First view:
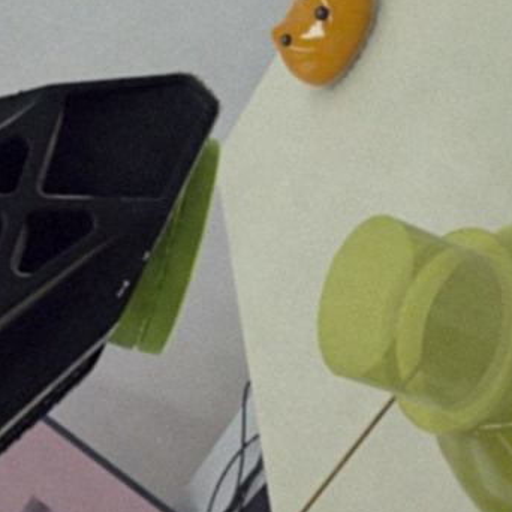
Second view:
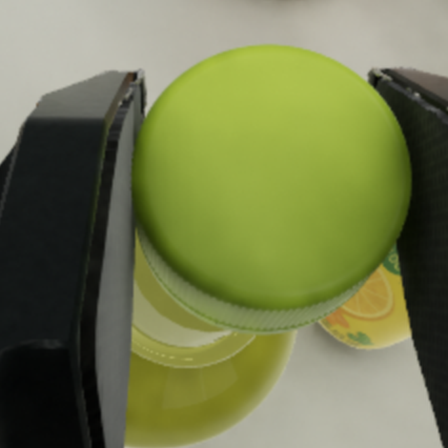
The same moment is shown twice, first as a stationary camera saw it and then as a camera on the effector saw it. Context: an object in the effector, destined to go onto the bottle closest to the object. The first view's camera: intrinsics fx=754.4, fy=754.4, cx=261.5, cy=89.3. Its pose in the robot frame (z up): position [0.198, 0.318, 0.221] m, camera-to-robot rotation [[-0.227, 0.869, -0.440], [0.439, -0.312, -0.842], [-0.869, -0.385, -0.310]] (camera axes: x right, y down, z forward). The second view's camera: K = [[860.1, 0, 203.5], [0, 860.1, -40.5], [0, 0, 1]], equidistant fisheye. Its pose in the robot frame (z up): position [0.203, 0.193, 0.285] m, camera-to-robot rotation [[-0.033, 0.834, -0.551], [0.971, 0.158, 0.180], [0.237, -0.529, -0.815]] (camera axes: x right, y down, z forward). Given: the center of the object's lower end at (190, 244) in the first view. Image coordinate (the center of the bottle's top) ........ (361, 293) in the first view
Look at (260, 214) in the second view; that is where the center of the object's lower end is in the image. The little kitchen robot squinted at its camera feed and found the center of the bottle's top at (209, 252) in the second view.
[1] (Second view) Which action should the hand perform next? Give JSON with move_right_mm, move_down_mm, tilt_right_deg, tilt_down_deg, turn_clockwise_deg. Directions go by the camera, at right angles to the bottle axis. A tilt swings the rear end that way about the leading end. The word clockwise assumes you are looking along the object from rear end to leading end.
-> {"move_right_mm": 0.6, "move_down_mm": -1.6, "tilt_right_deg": 13, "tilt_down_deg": -1, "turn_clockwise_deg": 0}
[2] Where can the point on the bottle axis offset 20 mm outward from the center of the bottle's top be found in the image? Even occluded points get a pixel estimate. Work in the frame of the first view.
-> (241, 249)
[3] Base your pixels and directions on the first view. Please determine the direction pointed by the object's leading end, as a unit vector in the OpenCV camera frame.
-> [0.95, 0.29, 0.13]
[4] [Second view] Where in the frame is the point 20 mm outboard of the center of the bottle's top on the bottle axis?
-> (248, 217)
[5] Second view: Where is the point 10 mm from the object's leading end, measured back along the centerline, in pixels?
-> (267, 190)
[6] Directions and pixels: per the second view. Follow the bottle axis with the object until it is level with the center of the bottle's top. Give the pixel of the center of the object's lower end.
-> (205, 263)
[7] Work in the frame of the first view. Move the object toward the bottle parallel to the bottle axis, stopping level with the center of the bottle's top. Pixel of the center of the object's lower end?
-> (357, 304)
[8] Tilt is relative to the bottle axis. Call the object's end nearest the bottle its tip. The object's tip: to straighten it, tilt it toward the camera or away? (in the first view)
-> Away, by 12°.
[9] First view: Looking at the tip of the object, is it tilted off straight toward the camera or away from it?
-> Toward
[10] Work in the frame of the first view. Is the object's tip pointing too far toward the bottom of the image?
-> No
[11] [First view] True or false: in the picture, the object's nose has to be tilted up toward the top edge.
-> False
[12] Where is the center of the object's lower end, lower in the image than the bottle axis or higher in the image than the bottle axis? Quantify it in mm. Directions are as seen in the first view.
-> 2 mm lower
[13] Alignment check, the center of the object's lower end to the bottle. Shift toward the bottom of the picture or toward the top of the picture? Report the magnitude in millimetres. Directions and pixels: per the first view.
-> 2 mm up
